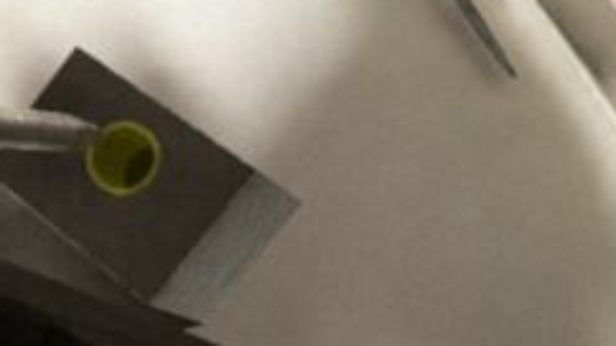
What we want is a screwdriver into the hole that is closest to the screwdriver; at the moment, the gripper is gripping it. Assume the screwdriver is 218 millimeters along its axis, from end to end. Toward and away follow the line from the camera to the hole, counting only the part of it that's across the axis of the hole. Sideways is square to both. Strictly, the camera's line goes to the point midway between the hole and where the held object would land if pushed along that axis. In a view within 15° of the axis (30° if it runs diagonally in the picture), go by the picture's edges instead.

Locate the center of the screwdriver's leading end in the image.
[104, 136]
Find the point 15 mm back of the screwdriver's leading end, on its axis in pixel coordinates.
[63, 132]
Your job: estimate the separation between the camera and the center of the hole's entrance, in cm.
21.5 cm
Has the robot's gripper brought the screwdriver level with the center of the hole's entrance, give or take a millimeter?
Yes
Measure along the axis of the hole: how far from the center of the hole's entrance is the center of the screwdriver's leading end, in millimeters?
0.7 mm
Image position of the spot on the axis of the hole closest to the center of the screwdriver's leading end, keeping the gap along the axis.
[121, 156]
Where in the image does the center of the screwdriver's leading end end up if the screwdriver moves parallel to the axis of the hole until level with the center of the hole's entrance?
[106, 137]
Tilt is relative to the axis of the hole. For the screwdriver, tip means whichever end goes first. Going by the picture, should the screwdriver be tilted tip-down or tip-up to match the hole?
tip-down
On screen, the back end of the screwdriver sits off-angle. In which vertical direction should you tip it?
Up
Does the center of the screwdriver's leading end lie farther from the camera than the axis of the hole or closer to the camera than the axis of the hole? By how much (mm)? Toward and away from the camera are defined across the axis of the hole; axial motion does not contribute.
4.0 mm farther
